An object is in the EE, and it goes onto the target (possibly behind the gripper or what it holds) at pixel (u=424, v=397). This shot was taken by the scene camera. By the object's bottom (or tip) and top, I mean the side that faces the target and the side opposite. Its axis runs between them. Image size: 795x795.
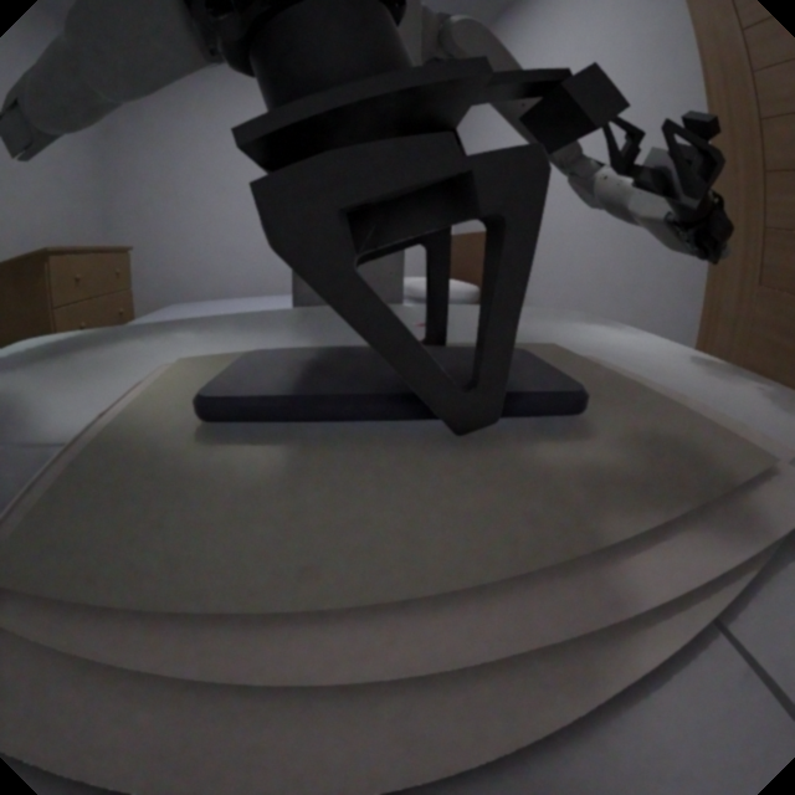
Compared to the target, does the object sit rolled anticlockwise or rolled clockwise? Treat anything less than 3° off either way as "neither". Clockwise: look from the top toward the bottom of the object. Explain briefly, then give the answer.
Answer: Across its bottom, its midline runs from (224, 390) to (552, 385)
Matched to the target, that would run from (216, 399) to (541, 378)
So it's rolled about 8° clockwise
Answer: clockwise
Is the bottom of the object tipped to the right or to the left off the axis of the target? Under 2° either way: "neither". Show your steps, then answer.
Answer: Bottom at (392, 387)
10 mm back along its center line: (392, 362)
If it were straight, that would be at (392, 362)
The difference has a component of 0.4 px to the left
At about 2.63 px/mm, that's 0.4 / 2.63 = 0.2 mm
Its top leans asin(0.2 / 10) = 1° that way, so its bottom points to the right
Answer: neither
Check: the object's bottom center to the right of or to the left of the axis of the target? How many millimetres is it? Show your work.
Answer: Bottom at (392, 387), target at (424, 397)
Gap along the axis ≈ 3.3 mm
Pushed straight on, it lands at (392, 395)
Its miss has a component of 32.7 px to the left
Scale that way ≈ 2.57 px/mm
Offset = 32.7 / 2.57 = 12.7 mm
Answer: 12.7 mm left
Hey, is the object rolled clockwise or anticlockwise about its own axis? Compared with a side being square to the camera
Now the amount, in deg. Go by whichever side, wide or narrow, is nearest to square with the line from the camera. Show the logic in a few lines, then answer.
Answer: Across its bottom, its midline runs from (224, 390) to (552, 385)
Square to the camera, that would run from (228, 386) to (556, 389)
So it's rolled about 4° anticlockwise
Answer: 4° anticlockwise
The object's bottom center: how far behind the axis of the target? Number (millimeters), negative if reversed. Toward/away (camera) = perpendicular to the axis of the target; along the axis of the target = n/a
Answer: 1.2
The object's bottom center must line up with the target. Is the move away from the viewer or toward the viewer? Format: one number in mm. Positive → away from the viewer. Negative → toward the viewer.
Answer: -1.2
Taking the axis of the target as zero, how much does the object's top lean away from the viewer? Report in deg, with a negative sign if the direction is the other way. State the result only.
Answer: 1
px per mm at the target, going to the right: 2.6
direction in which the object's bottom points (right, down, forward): [-0.01, 0.94, 0.35]
